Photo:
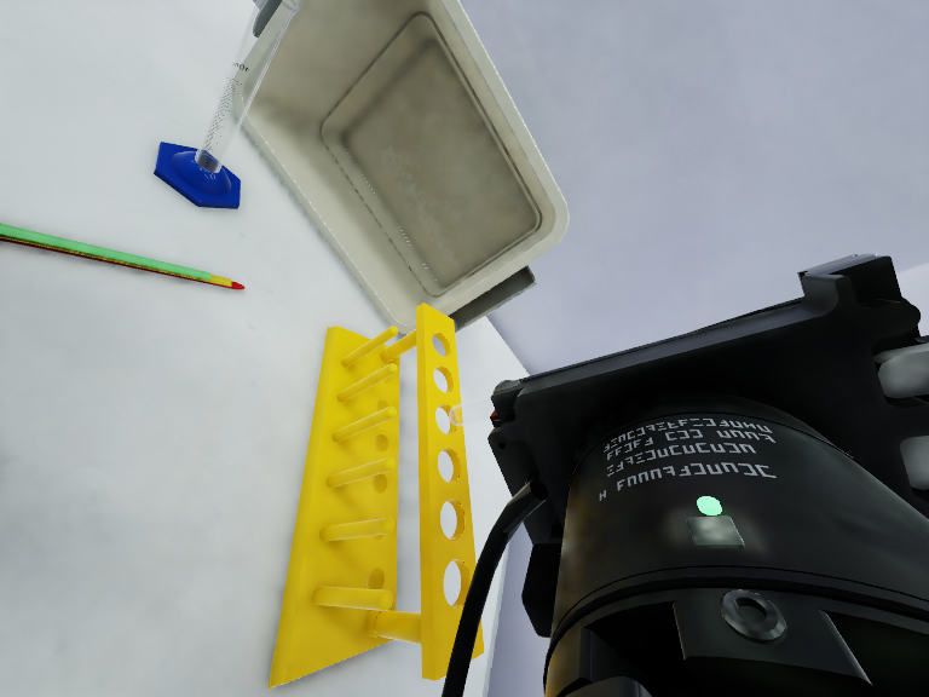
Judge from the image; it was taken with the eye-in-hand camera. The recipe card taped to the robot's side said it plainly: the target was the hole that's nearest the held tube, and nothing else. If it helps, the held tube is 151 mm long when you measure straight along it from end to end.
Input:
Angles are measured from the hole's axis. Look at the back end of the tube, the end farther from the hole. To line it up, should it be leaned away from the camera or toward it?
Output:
Toward it

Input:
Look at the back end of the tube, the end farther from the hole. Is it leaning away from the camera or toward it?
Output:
Away

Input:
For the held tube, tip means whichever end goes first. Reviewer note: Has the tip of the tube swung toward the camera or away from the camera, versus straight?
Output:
The tip has swung 5° toward the camera.

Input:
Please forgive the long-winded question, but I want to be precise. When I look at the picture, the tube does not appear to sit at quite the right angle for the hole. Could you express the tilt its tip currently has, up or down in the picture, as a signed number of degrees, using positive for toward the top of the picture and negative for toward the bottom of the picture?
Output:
+5°

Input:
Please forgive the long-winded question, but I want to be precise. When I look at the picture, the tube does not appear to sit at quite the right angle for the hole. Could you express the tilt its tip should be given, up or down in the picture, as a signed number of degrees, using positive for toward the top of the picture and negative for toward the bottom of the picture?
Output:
-5°

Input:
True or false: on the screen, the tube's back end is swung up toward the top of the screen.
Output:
False
